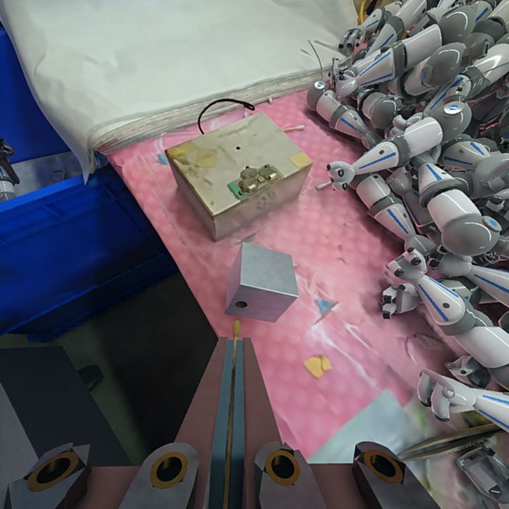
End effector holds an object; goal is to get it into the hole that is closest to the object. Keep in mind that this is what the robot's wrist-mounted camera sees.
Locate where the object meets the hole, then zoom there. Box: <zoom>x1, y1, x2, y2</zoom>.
<zoom>180, 290, 280, 390</zoom>
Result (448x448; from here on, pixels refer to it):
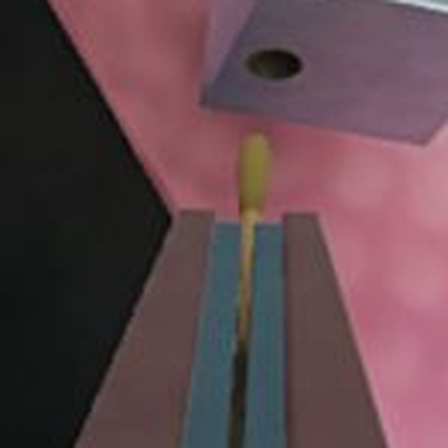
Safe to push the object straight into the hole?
No. Tilt the object's tail end 16 degrees away from the viewer, pivoting on its leading end. Shift the object 2.2 mm to the right and 5.7 mm away from the viewer. Then slide it straight in.
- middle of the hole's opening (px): (274, 64)
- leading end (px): (256, 137)
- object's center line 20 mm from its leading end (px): (247, 260)
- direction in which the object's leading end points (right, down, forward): [-0.02, -0.48, 0.88]
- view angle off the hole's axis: 58 degrees
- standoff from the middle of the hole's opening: 15.7 mm
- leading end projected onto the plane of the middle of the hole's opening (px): (261, 44)
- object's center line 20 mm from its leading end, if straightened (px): (247, 283)
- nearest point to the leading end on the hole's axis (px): (270, 157)
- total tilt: 16 degrees
